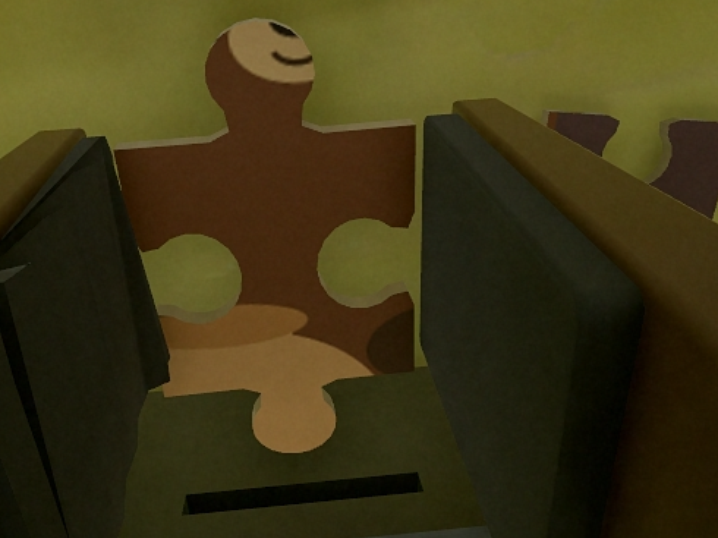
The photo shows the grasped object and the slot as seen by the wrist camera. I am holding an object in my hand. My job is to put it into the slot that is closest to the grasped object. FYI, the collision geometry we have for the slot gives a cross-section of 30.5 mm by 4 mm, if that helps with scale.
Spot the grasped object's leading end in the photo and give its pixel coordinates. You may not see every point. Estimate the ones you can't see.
(296, 446)

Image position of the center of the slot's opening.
(302, 493)

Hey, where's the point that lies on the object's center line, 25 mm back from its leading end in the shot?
(279, 267)

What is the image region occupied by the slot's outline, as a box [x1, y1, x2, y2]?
[181, 472, 423, 515]

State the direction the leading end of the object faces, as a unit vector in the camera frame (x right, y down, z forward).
[0.06, 0.88, 0.46]

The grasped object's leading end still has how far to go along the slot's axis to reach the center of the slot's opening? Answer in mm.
7.0 mm

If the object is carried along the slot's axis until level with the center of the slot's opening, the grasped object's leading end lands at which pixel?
(301, 491)

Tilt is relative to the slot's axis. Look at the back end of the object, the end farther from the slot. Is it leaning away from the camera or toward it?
Toward it

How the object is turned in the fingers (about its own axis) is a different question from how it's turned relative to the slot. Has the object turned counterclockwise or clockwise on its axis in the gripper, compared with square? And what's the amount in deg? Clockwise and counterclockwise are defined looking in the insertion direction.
1° counterclockwise

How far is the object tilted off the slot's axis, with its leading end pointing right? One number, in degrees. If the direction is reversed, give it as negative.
0
